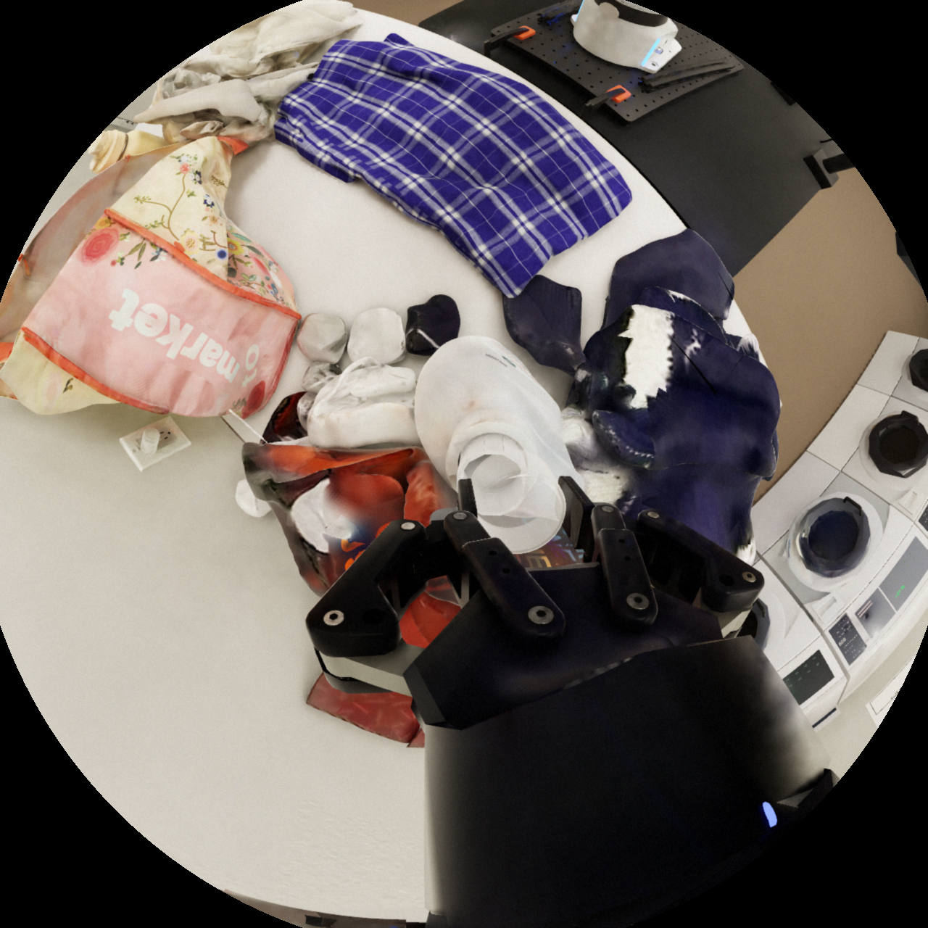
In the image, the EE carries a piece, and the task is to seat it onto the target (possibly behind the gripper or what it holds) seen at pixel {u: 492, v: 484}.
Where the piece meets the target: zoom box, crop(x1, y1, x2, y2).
crop(440, 390, 620, 570)
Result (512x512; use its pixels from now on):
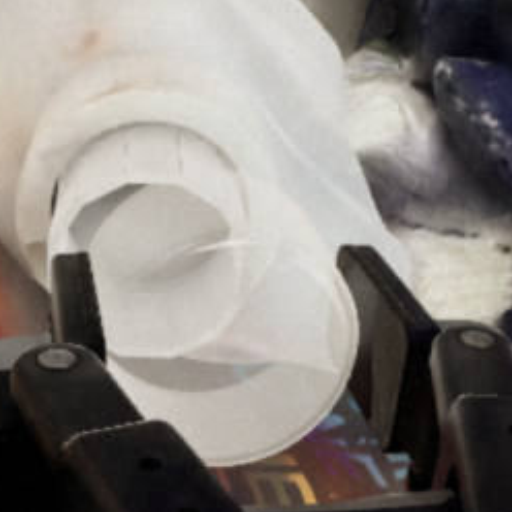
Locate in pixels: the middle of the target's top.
(149, 270)
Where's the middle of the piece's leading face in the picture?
(204, 288)
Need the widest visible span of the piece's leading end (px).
249 px
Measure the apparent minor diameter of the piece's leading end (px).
222 px
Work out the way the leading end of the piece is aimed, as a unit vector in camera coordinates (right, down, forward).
[-0.04, -0.36, 0.93]
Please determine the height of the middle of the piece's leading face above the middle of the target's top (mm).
8.2 mm
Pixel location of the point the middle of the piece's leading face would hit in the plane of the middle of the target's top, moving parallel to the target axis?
(202, 268)
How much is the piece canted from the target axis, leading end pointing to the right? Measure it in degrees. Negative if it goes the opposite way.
-7.0
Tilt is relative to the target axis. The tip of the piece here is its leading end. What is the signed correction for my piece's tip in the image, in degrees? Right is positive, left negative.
7.0°
